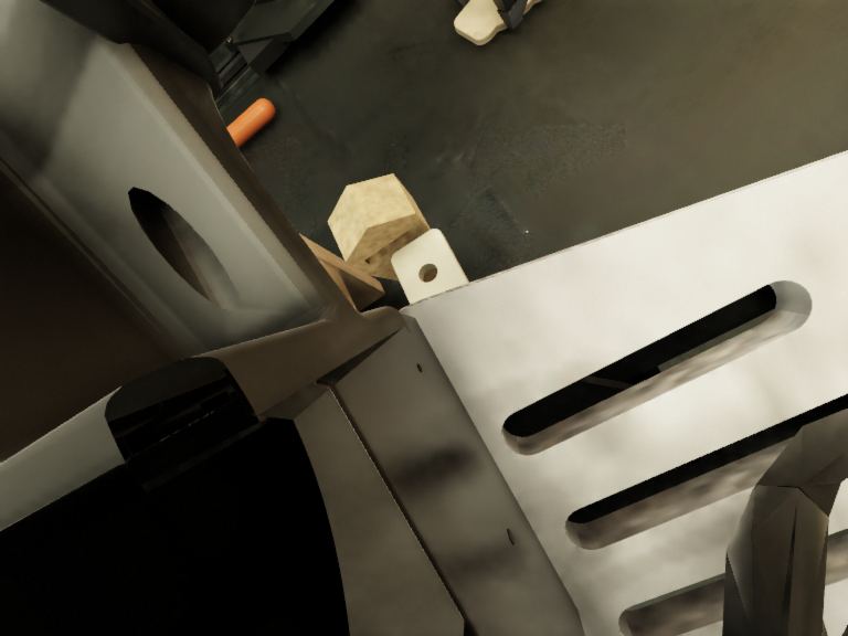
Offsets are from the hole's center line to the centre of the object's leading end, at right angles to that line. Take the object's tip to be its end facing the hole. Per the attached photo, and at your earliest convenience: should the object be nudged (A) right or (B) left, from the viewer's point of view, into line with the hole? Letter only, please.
B
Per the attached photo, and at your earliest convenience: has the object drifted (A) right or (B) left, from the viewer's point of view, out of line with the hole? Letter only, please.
A
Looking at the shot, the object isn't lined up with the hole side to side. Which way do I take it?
Left
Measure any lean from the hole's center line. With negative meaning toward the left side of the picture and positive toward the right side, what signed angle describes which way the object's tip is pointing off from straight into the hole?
+2°
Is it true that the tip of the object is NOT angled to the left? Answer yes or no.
yes
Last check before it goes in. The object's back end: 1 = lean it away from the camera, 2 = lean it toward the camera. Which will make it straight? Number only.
1
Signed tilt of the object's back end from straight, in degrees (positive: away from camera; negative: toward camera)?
-5°
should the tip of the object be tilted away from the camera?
no
